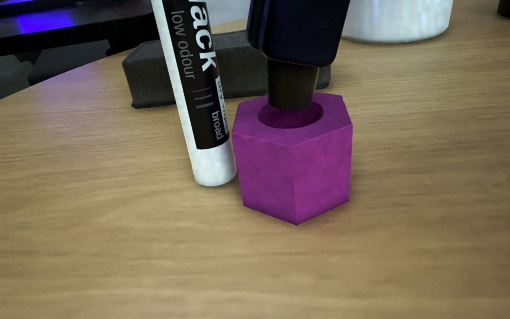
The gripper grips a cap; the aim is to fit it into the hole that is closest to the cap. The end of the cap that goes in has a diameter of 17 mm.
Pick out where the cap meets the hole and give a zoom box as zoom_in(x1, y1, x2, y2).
zoom_in(230, 20, 350, 140)
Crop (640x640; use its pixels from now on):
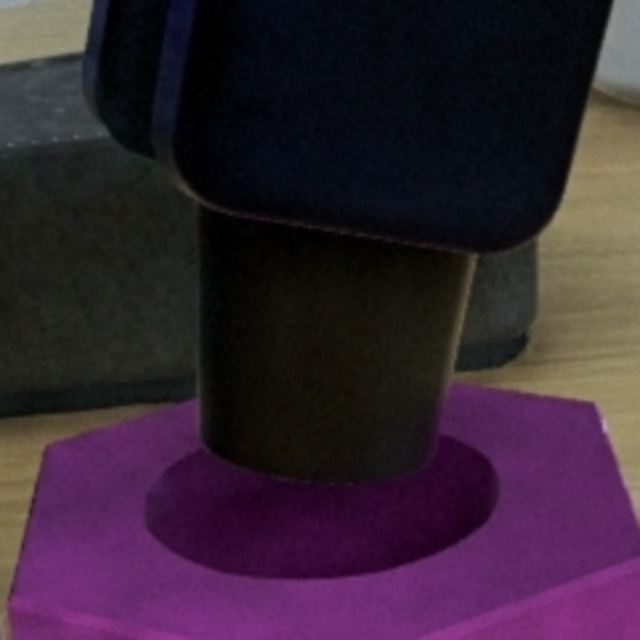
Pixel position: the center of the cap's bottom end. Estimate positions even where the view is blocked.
x=315, y=445
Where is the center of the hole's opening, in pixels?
x=319, y=493
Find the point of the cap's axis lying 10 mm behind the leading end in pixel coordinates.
x=331, y=288
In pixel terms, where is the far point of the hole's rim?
x=315, y=419
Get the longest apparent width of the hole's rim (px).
355 px
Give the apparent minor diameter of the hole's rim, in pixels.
159 px
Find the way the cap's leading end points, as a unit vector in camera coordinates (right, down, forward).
[-0.05, 0.88, 0.47]
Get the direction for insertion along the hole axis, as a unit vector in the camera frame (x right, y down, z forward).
[0.11, 0.83, 0.55]
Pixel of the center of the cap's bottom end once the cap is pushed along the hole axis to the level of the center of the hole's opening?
x=318, y=490
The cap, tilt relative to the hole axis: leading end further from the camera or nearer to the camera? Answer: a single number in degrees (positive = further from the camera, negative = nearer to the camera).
-6
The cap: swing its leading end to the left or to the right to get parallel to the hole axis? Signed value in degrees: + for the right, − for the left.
+9
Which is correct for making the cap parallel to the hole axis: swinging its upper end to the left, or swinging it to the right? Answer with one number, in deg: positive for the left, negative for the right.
+9
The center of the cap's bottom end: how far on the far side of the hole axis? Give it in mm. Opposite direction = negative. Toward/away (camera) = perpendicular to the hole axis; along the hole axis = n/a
+0.4
